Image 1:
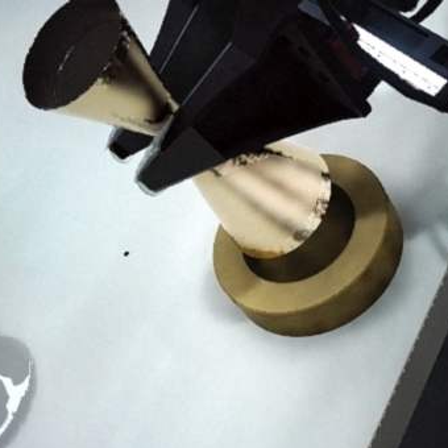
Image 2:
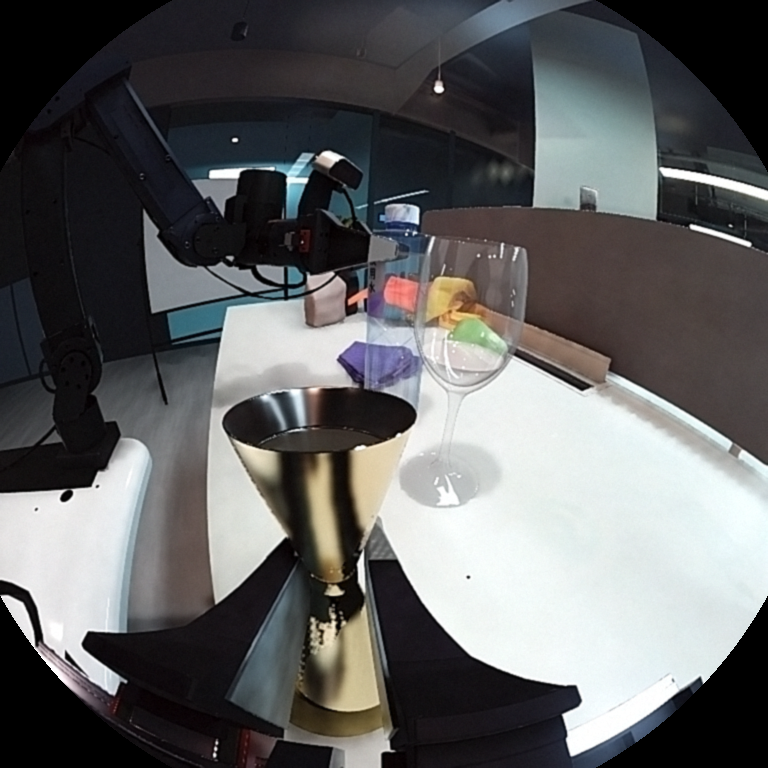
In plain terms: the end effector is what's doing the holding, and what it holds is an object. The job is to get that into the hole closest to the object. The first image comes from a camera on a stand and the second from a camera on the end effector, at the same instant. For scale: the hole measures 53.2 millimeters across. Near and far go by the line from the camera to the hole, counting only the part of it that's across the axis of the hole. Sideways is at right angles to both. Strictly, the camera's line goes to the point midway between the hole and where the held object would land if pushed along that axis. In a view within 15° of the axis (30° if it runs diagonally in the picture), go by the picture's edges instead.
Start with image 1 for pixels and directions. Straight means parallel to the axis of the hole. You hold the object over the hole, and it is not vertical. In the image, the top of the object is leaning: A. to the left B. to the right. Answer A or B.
A
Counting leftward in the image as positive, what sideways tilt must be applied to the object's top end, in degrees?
-12°
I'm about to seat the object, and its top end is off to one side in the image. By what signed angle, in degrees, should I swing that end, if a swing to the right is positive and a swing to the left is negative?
12°
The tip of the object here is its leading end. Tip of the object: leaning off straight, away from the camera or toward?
Away
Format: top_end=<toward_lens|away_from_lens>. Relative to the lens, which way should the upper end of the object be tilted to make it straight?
top_end=away_from_lens
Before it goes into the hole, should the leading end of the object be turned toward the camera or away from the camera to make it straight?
toward
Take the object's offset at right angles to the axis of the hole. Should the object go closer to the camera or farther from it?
Closer
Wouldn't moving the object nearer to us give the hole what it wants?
Yes
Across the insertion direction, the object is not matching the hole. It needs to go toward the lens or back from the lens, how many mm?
Toward the lens, 6.4 mm.
